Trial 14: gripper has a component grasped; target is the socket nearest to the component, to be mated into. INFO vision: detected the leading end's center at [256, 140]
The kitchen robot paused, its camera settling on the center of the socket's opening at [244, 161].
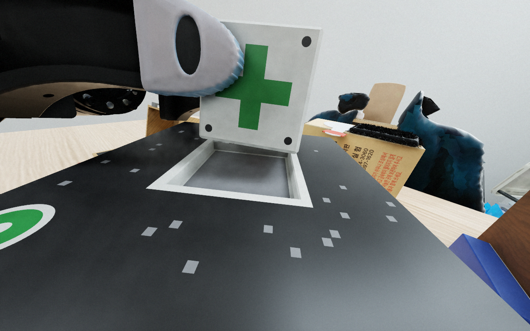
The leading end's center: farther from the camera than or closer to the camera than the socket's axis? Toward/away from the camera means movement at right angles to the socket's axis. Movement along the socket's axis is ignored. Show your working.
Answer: Leading end at [256, 140], socket at [244, 161]
Gap along the axis ≈ 5.0 mm
Pushed straight in, it lands at [255, 148]
Its miss has a component of 13.7 px farther from the camera
Scale that way ≈ 0.71 px/mm
Offset = 13.7 / 0.71 = 19.3 mm
Final answer: Farther
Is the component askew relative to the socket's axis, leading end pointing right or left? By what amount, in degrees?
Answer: Left, 3 deg
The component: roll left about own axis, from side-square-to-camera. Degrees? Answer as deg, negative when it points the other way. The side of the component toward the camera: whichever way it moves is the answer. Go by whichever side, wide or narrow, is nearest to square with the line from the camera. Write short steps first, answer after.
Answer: Across its leading end, its midline runs from [219, 134] to [295, 147]
Square to the camera, that would run from [216, 135] to [295, 145]
So it's rolled about 11° left
Final answer: 11
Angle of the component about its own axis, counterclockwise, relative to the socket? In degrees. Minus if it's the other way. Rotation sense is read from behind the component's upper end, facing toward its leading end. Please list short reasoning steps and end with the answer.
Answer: Across its leading end, its midline runs from [219, 134] to [295, 147]
Matched to the socket, that would run from [217, 134] to [295, 146]
So it's rolled about 7° clockwise
Final answer: -7
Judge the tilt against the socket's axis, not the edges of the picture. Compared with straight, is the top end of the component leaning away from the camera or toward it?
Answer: Away
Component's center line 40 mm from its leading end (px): [266, 66]
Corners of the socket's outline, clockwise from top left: [164, 183], [213, 140], [289, 149], [299, 198]
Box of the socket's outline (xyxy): [164, 140, 299, 198]
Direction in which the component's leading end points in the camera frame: [-0.14, 0.95, 0.29]
